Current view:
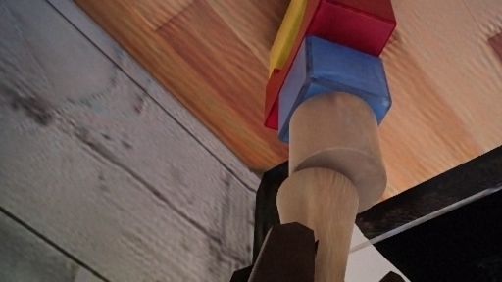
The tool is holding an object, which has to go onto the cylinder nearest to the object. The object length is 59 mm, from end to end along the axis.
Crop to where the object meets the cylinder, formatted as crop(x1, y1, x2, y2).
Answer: crop(220, 62, 440, 282)
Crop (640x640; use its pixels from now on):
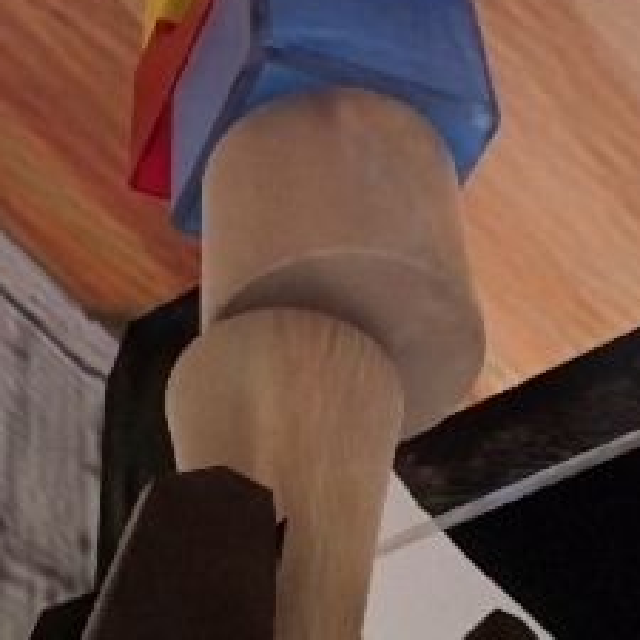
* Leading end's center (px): (283, 402)
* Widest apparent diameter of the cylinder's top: 287 px
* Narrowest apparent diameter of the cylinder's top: 205 px
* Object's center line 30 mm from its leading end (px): (283, 609)
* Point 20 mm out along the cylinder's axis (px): (356, 505)
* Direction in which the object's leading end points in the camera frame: [0.09, -0.53, 0.85]
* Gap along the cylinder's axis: 3 mm
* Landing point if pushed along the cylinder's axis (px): (282, 380)
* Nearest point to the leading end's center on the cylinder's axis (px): (345, 381)

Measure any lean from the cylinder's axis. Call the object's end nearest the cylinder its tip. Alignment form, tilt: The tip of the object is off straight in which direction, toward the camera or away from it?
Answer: The tip is off straight by 8° away from the camera.

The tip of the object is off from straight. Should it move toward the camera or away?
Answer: toward

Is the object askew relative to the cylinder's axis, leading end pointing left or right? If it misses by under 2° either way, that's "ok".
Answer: ok

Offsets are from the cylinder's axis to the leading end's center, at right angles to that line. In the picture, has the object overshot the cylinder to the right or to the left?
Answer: It has overshot to the left.

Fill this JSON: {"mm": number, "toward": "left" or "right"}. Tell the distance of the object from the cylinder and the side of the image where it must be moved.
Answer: {"mm": 6, "toward": "right"}

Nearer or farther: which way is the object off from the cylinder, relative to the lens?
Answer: Farther

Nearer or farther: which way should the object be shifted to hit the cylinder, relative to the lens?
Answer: Nearer
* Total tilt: 8°
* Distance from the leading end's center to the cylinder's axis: 7 mm
